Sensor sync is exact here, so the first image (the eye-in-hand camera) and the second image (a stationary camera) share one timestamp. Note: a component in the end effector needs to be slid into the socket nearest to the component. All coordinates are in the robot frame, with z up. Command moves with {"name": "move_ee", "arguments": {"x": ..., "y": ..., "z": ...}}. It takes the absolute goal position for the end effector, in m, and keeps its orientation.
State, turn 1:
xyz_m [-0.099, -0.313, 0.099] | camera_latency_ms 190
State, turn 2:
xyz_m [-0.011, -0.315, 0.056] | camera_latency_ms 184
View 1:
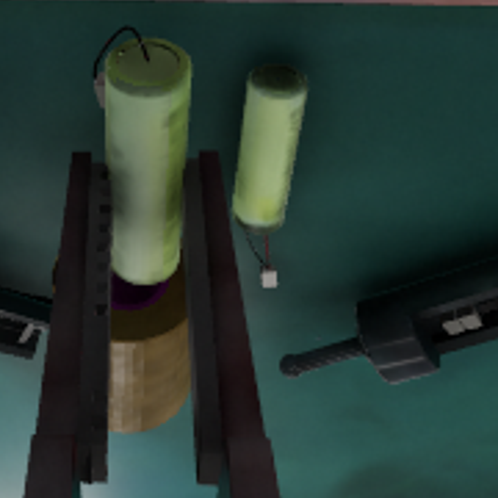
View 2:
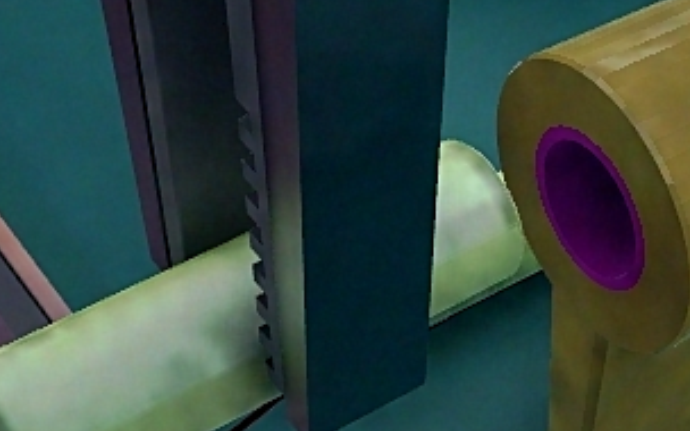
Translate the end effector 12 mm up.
{"name": "move_ee", "arguments": {"x": -0.011, "y": -0.315, "z": 0.068}}
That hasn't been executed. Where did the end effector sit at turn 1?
[-0.099, -0.313, 0.099]
